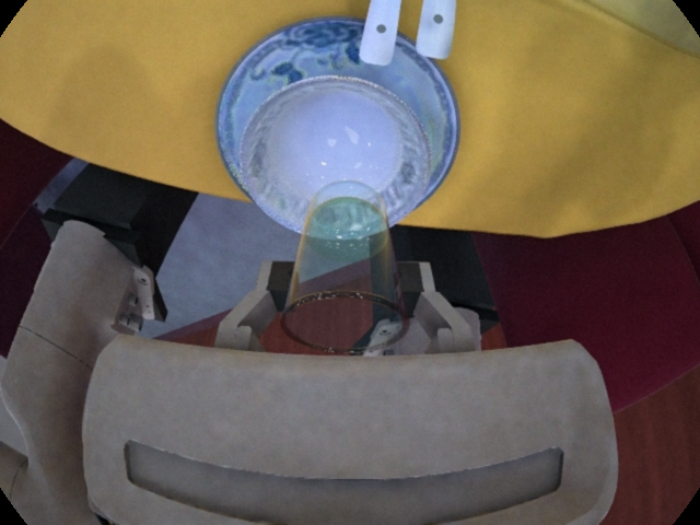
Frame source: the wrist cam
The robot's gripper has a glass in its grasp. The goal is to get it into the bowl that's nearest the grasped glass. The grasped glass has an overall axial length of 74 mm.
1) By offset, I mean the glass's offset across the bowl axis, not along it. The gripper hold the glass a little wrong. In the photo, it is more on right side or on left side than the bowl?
Right side
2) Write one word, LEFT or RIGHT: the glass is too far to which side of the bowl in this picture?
RIGHT
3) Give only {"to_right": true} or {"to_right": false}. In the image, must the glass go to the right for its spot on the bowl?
{"to_right": false}
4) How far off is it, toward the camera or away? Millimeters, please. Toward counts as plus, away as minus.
-11.0 mm
